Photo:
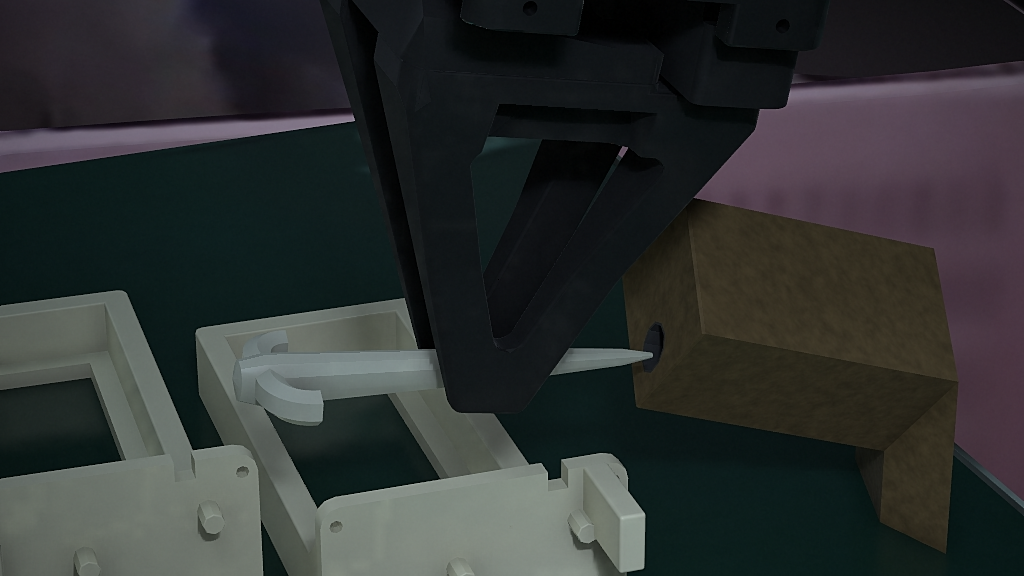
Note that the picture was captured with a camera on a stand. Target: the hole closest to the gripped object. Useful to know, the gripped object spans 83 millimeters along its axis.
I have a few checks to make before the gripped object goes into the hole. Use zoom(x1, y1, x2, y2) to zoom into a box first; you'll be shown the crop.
zoom(520, 280, 690, 450)
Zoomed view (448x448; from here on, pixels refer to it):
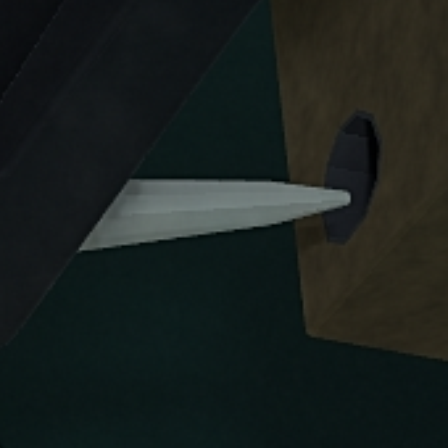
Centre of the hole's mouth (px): (350, 178)
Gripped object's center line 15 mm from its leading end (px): (156, 209)
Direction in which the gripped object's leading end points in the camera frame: [0.95, -0.05, 0.30]
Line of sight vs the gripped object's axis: 70°
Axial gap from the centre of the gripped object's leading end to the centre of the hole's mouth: 3.4 mm
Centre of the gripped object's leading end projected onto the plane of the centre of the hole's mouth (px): (388, 205)
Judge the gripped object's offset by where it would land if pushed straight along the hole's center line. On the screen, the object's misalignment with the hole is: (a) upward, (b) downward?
(b) downward
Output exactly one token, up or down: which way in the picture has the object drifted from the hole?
down
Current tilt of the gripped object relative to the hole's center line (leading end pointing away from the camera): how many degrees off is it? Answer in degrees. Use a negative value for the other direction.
-5
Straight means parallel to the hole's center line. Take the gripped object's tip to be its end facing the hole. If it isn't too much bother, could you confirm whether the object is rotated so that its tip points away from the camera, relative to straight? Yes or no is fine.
No
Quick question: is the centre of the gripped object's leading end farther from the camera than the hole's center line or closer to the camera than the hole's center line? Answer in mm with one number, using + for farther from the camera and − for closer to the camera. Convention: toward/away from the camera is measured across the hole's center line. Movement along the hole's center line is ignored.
-7.3
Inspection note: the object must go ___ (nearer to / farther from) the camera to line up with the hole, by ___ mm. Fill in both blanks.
Farther from, 7.3 mm
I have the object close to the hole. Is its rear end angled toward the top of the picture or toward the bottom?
Bottom
